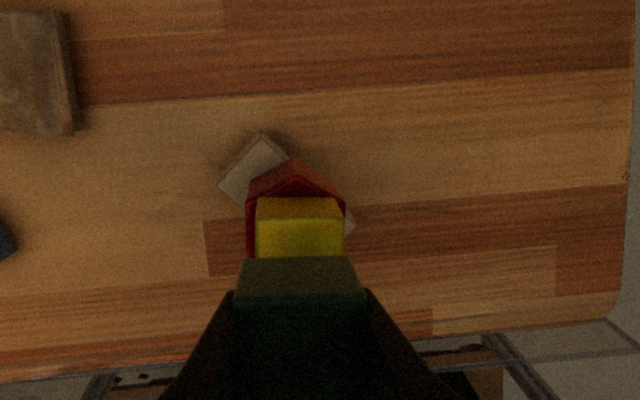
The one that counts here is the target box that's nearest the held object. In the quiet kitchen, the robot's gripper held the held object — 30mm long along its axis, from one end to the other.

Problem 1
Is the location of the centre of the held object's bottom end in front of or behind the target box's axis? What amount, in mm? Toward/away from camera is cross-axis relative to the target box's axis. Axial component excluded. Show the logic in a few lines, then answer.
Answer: Leading end at [297, 305], target box at [300, 262]
Gap along the axis ≈ 27.8 mm
Pushed straight on, it lands at [293, 268]
Its miss has a component of 5.4 px away from the viewer
Scale that way ≈ 2.91 px/mm
Offset = 5.4 / 2.91 = 1.9 mm
=> behind, 1.9 mm
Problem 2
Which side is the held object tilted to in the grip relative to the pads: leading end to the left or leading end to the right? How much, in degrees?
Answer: 0 degrees
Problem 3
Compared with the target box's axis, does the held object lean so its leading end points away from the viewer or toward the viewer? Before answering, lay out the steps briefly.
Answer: If it were straight, the held object would be seen about 25° from end-on
It's seen about 22° from end-on
Its rear end leans 25 - 22 = 3° toward the viewer, so its leading end points away from the viewer
=> away
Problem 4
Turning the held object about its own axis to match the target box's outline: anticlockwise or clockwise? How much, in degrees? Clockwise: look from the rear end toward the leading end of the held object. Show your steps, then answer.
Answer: Across its leading end, its midline runs from [243, 308] to [349, 303]
Matched to the target box, that would run from [243, 306] to [349, 305]
So it's rolled about 2° anticlockwise
=> clockwise, 2 degrees
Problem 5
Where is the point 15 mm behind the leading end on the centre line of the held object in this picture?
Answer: [298, 329]
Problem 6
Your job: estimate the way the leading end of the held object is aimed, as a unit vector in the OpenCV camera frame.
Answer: [-0.07, -0.19, 0.98]
